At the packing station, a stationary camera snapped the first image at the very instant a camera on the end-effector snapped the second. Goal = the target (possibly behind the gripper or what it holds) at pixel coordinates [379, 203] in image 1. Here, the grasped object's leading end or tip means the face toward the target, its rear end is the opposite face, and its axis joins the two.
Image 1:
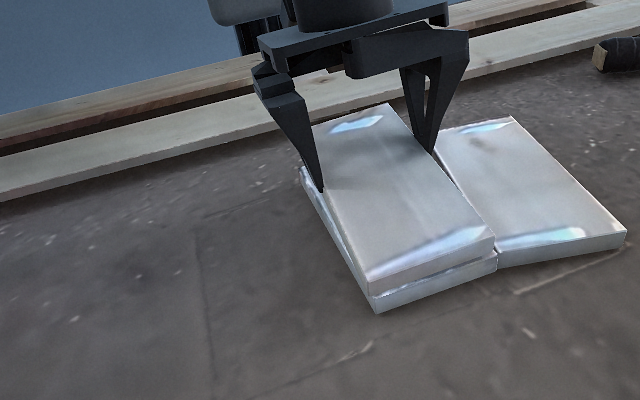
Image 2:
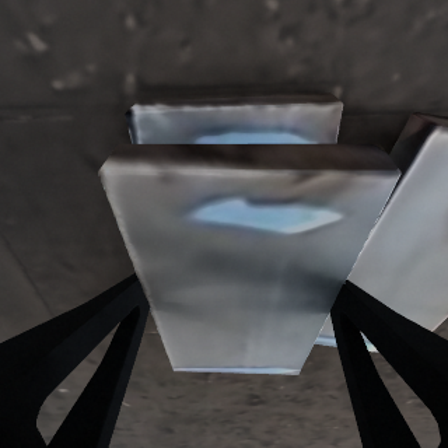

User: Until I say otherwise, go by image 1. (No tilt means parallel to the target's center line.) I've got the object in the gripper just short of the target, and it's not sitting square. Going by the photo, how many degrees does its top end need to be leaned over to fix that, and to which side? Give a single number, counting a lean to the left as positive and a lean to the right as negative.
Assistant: 2°
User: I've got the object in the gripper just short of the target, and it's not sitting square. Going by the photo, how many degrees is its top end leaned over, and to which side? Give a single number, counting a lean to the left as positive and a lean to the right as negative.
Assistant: -2°
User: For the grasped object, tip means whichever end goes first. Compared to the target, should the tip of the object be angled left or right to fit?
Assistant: Right.
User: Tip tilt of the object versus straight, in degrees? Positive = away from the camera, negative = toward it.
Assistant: +7°
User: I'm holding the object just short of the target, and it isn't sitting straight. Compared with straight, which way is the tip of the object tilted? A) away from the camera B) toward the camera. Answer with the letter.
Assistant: A
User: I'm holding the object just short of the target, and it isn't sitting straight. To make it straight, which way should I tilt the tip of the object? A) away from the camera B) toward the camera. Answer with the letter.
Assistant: B
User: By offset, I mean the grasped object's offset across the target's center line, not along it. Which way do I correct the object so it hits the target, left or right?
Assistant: left
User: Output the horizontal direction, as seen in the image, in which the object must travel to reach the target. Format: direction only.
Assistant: left
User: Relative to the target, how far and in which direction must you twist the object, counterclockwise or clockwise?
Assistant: Twist it 3° counterclockwise.
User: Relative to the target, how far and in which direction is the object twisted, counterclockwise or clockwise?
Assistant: It's twisted 3° clockwise.
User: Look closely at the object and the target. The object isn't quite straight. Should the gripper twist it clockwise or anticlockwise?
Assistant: anticlockwise
